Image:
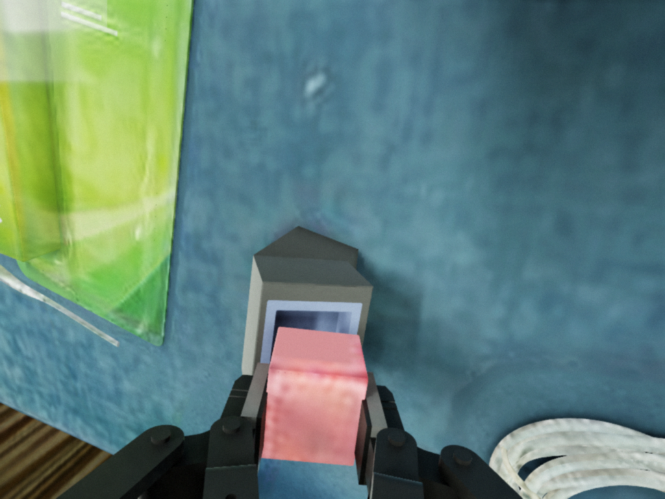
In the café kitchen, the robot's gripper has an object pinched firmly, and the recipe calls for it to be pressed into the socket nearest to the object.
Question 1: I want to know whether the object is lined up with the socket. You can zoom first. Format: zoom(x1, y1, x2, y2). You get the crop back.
zoom(230, 280, 390, 440)
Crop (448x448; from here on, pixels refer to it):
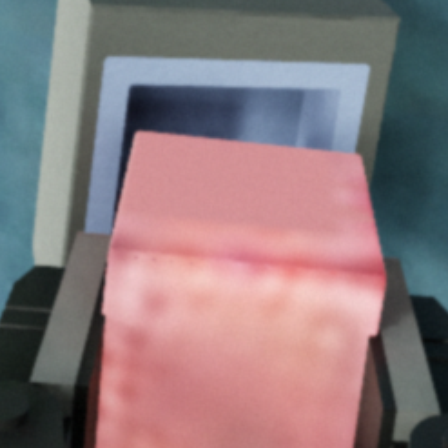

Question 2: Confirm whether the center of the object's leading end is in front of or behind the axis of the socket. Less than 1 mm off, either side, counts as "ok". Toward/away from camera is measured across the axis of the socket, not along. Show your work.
Leading end at x=235, y=248, socket at x=223, y=191
Gap along the axis ≈ 13.7 mm
Pushed straight in, it lands at x=215, y=203
Its miss has a component of 7.1 px away from the viewer
Scale that way ≈ 5.18 px/mm
Offset = 7.1 / 5.18 = 1.4 mm
So: behind

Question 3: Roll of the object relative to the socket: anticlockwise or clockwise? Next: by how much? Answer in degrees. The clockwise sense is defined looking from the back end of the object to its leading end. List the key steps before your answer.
Across its leading end, its midline runs from x=124, y=236 to x=344, y=259
Matched to the socket, that would run from x=124, y=235 to x=344, y=261
So it's rolled about 1° anticlockwise
So: 1° anticlockwise

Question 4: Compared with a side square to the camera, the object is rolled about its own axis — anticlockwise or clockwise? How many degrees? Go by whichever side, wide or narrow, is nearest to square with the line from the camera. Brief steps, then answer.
Across its leading end, its midline runs from x=124, y=236 to x=344, y=259
Square to the camera, that would run from x=123, y=246 to x=345, y=249
So it's rolled about 6° clockwise
So: 6° clockwise

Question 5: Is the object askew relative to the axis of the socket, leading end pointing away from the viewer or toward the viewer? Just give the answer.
away

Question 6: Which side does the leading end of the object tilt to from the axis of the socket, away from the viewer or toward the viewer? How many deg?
7° away

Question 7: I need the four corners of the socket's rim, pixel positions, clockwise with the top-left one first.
x=129, y=84, x=341, y=89, x=307, y=288, x=103, y=295

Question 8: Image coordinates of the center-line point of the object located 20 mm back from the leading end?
x=233, y=325

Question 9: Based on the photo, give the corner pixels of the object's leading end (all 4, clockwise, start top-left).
x=135, y=128, x=361, y=153, x=328, y=360, x=113, y=339

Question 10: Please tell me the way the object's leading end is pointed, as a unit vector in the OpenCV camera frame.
[-0.03, -0.25, 0.97]

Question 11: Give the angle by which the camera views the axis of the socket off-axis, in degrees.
32

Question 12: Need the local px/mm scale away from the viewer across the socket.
5.2

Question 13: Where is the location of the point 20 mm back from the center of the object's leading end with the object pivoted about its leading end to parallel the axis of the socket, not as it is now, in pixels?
x=269, y=326
